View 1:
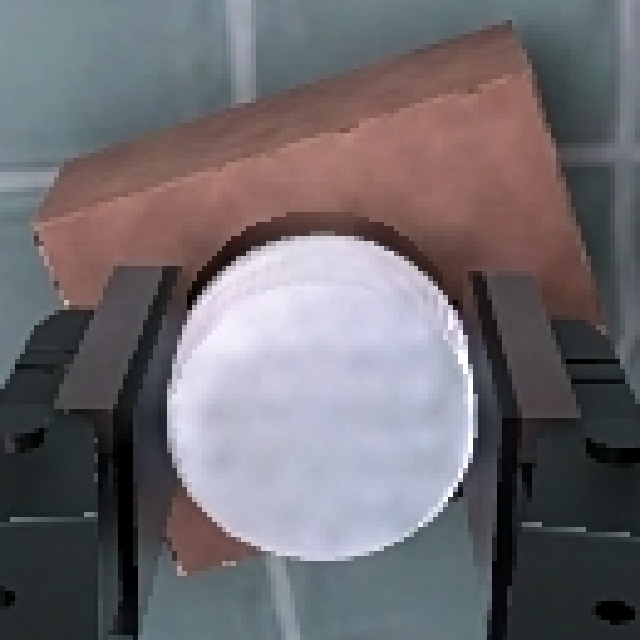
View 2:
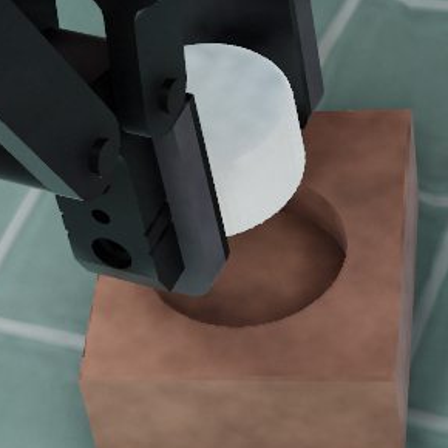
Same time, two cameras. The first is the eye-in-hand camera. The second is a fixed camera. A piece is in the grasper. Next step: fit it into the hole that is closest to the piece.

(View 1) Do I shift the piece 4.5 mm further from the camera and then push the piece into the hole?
Yes. It's already straight, so go ahead.
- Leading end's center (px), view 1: [322, 371]
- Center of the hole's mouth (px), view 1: [320, 343]
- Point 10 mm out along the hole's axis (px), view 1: [319, 382]
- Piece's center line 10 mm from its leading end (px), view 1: [321, 413]
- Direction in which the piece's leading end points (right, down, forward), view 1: [0.00, -0.34, 0.94]
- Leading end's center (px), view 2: [208, 170]
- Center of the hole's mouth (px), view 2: [245, 249]
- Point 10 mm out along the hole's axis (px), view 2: [238, 206]
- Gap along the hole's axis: 16.4 mm
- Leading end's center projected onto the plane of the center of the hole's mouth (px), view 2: [220, 241]
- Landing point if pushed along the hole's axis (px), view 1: [323, 307]
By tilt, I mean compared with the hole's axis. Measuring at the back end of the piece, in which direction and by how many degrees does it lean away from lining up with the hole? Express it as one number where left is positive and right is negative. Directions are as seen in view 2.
+1.7°
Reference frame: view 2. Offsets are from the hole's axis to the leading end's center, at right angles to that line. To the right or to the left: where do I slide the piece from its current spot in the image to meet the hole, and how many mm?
To the right, 3.7 mm
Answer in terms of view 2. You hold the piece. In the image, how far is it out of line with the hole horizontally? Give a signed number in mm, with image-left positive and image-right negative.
+3.7 mm
